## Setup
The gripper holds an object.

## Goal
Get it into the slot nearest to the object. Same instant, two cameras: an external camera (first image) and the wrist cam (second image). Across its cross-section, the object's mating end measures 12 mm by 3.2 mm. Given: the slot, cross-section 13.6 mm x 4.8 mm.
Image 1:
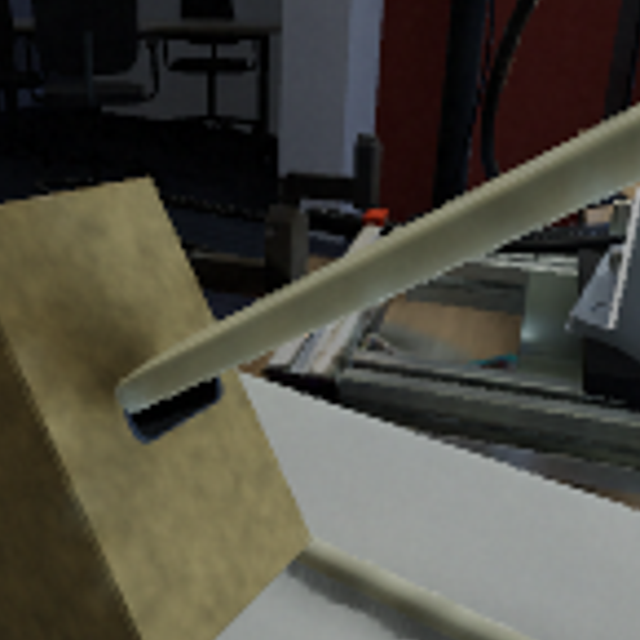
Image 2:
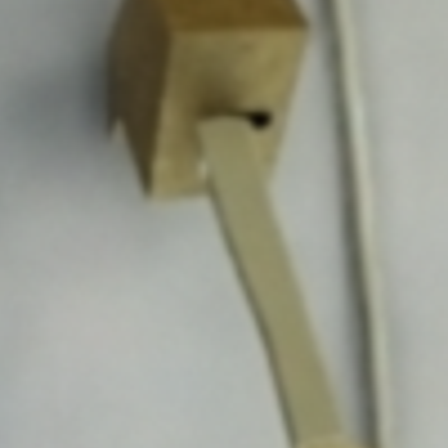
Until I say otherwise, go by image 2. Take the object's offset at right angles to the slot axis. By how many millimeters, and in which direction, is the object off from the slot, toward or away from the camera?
4.8 mm toward the camera
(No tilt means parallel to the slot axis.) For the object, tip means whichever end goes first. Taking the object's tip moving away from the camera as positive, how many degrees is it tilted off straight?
5°
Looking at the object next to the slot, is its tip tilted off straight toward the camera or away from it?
Its tip is tilted off away from the camera.
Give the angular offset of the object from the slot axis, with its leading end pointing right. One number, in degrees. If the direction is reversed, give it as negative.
+5
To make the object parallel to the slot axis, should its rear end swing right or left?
right
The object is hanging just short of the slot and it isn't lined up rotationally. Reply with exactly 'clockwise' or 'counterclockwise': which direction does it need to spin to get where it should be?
clockwise
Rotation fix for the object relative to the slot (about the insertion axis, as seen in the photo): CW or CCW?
CW
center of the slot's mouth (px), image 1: (176, 397)
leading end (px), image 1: (147, 380)
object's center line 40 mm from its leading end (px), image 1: (492, 216)
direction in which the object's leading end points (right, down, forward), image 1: [-0.65, 0.34, 0.68]
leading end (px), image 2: (218, 119)
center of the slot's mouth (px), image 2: (237, 121)
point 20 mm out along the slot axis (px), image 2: (264, 188)
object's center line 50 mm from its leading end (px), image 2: (262, 299)
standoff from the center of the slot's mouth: 2.1 mm
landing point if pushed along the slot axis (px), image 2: (216, 112)
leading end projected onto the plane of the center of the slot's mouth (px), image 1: (133, 386)
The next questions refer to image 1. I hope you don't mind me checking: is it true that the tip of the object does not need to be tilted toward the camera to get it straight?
No
